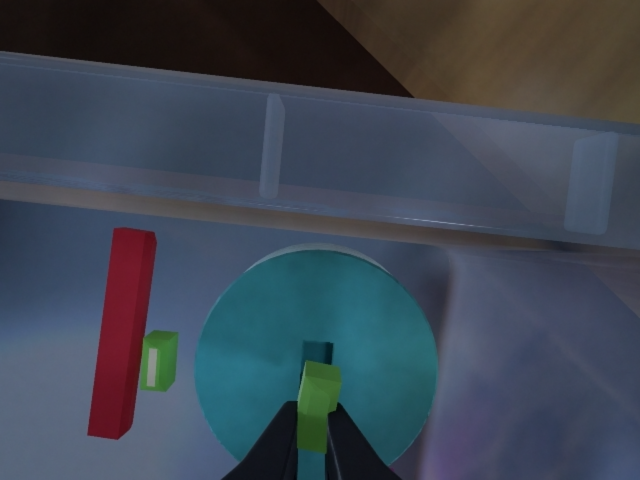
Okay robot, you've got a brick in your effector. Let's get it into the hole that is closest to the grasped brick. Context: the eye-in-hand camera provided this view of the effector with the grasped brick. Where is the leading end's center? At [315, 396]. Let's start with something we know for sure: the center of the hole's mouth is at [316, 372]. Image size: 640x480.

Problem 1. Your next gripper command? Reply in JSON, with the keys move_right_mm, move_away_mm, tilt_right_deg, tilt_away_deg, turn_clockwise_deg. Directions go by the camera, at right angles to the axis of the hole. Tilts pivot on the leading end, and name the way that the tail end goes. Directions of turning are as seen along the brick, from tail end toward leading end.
{"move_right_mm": 0.1, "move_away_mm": 0.3, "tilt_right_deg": 0, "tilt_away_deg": -2, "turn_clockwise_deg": -7}

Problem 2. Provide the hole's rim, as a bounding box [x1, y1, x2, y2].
[297, 340, 334, 403]

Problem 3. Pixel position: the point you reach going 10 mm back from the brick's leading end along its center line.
[315, 415]

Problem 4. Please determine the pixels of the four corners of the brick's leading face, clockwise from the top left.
[305, 360], [339, 366], [325, 432], [291, 425]

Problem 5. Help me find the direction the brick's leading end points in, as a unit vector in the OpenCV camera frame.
[-0.01, -0.09, 1.00]

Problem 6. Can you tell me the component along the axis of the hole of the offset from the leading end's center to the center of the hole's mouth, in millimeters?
17.8

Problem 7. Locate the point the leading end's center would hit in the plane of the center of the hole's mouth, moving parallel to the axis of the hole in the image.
[316, 370]
